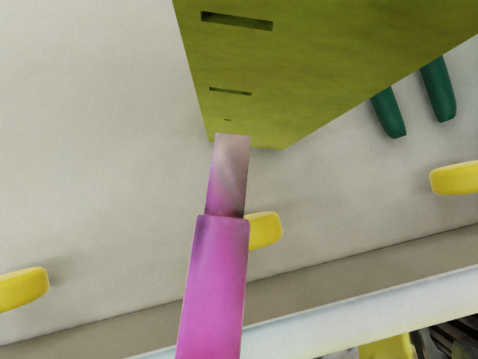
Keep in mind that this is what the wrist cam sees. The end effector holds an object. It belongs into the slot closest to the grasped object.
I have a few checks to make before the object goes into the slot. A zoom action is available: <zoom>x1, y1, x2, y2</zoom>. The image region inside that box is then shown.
<zoom>130, 60, 340, 270</zoom>
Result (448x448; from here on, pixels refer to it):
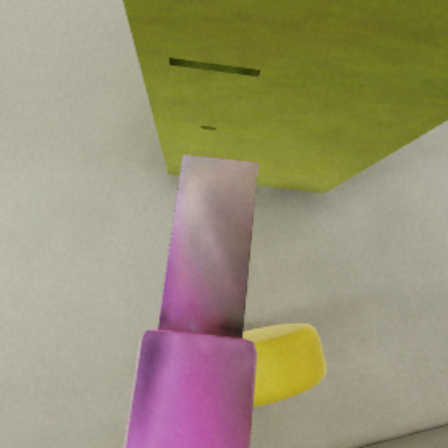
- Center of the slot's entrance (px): (214, 67)
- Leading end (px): (220, 160)
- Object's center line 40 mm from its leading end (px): (187, 444)
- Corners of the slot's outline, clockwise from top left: (168, 57), (260, 70), (258, 76), (169, 64)
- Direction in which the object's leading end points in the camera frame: [0.09, -0.92, 0.38]
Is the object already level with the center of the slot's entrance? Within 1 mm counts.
No
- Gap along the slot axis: 0.0125 m
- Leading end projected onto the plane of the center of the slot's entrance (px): (230, 75)
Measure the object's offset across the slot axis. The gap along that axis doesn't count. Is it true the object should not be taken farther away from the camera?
Yes
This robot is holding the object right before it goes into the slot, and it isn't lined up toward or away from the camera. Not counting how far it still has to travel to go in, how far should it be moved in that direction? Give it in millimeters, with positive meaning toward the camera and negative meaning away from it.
+2.8 mm
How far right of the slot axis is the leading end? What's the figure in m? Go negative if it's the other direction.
0.0024
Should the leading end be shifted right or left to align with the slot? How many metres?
Left, 0.0024 m
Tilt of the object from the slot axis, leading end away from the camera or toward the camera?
Away
